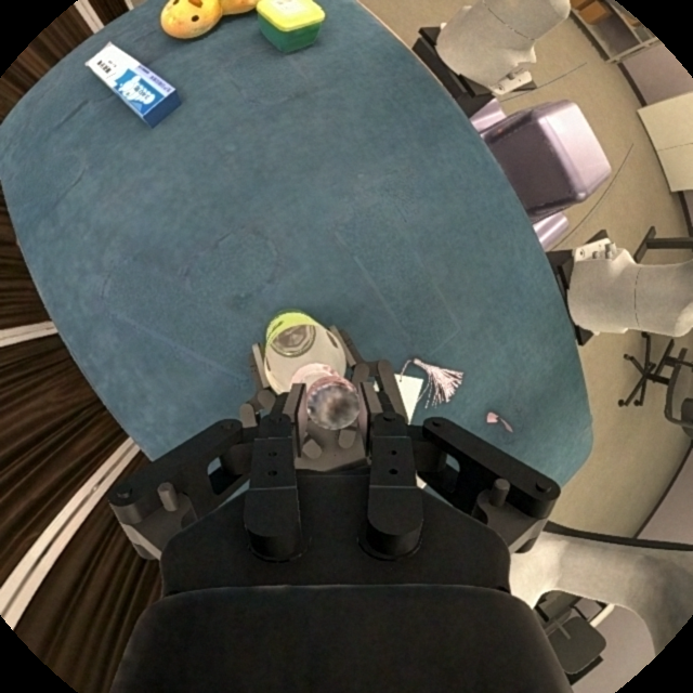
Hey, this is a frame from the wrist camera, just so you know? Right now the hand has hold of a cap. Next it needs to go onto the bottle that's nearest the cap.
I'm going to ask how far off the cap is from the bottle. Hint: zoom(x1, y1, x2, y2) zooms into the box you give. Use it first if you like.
zoom(270, 340, 380, 450)
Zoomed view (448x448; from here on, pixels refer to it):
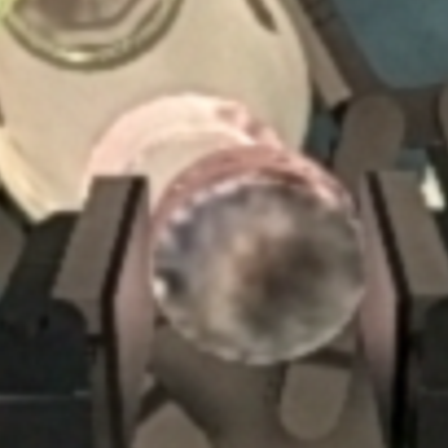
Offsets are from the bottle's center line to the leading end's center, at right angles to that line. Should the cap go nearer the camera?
Yes
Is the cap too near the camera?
No
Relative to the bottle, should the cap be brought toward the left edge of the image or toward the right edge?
It should be brought toward the left edge.
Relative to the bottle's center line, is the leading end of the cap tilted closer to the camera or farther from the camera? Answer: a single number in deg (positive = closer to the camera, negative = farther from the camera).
3
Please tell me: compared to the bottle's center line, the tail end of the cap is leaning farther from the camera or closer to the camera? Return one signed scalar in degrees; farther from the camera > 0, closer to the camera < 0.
3
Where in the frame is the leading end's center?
(254, 244)
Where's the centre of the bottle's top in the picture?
(197, 214)
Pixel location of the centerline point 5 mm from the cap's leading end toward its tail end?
(254, 261)
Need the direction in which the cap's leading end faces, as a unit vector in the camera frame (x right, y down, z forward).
[-0.04, -0.27, 0.96]
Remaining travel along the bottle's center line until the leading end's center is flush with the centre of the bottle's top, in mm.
13 mm
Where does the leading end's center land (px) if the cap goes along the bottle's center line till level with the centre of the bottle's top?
(241, 213)
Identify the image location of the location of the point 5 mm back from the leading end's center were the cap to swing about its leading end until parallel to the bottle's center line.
(260, 257)
